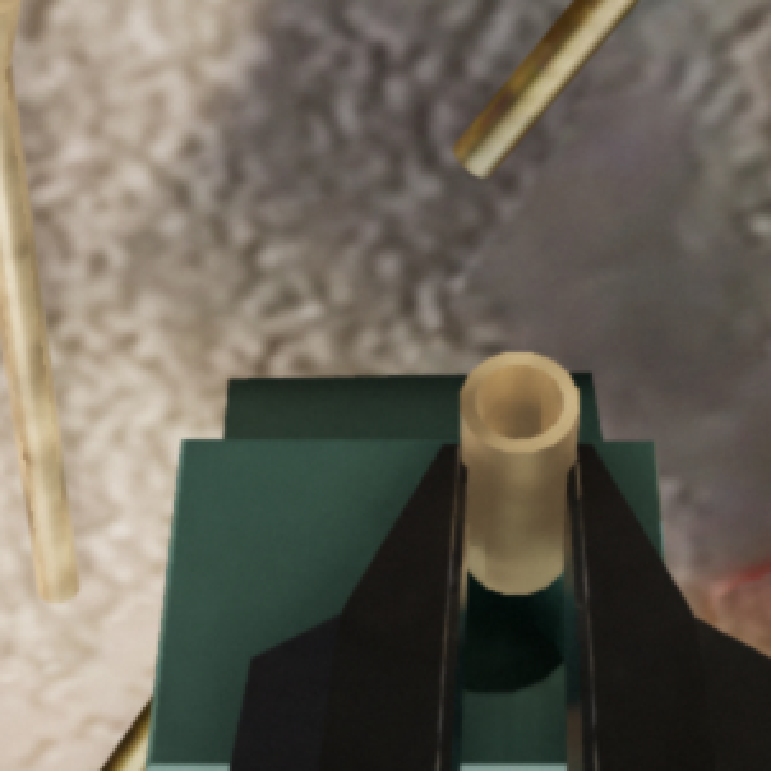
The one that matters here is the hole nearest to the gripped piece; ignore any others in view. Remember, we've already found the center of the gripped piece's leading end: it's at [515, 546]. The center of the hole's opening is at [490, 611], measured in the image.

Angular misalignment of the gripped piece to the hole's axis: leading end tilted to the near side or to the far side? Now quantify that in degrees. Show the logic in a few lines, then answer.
If it were straight, the gripped piece would be seen about 31° from end-on
It's seen about 29° from end-on
Its back end leans 31 - 29 = 2° to the near side, so its leading end points to the far side
Final answer: far side, 2°
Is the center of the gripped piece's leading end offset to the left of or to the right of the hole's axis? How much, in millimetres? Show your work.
Leading end at [515, 546], hole at [490, 611]
Gap along the axis ≈ 2.7 mm
Pushed straight in, it lands at [514, 564]
Its miss has a component of 20.8 px right
Scale that way ≈ 12.82 px/mm
Offset = 20.8 / 12.82 = 1.6 mm
Final answer: right, 1.6 mm
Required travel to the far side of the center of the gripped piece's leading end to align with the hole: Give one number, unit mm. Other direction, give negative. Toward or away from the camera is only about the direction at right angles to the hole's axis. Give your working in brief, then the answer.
Leading end at [515, 546], hole at [490, 611]
Gap along the axis ≈ 2.7 mm
Pushed straight in, it lands at [514, 564]
Its miss has a component of 48.3 px to the far side
Scale that way ≈ 11.3 px/mm
Offset = 48.3 / 11.3 = 4.3 mm
Final answer: -4.3
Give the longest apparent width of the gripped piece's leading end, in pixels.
108 px
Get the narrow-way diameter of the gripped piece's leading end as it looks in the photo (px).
94 px
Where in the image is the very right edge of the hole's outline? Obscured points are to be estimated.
[581, 617]
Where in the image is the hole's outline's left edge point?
[400, 605]
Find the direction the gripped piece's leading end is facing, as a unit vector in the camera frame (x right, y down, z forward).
[0.00, 0.63, 0.78]
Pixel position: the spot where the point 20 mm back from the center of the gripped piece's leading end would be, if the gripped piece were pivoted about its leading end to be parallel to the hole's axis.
[525, 396]
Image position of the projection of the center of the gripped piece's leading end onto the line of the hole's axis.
[491, 593]
